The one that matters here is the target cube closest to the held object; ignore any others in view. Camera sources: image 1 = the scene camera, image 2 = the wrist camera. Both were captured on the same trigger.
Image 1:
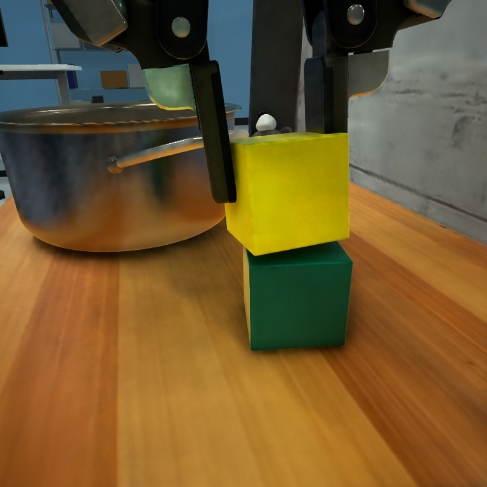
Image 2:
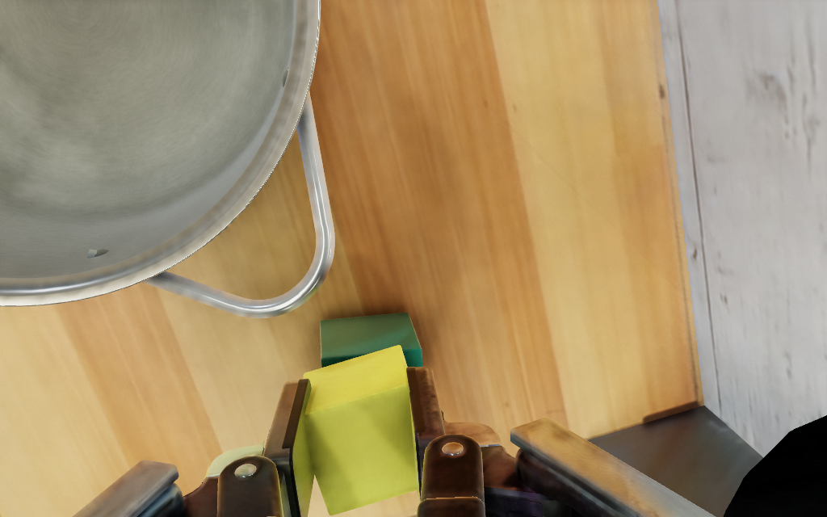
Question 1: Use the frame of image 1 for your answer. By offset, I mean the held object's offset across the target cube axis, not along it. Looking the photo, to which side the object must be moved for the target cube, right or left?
Right

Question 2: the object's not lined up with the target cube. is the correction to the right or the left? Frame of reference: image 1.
to the right

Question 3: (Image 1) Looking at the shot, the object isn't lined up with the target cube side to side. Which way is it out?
Left

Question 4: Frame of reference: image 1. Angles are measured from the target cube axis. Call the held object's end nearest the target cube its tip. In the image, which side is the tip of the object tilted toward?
Right

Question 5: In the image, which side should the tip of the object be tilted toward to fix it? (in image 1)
Left

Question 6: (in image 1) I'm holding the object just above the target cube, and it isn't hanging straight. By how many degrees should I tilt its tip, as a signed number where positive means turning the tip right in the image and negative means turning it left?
-4°

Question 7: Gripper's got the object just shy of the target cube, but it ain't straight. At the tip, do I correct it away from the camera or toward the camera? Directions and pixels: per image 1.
Away

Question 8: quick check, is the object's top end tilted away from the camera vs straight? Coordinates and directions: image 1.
yes

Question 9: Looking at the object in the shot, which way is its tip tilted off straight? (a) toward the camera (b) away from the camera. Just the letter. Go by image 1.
a
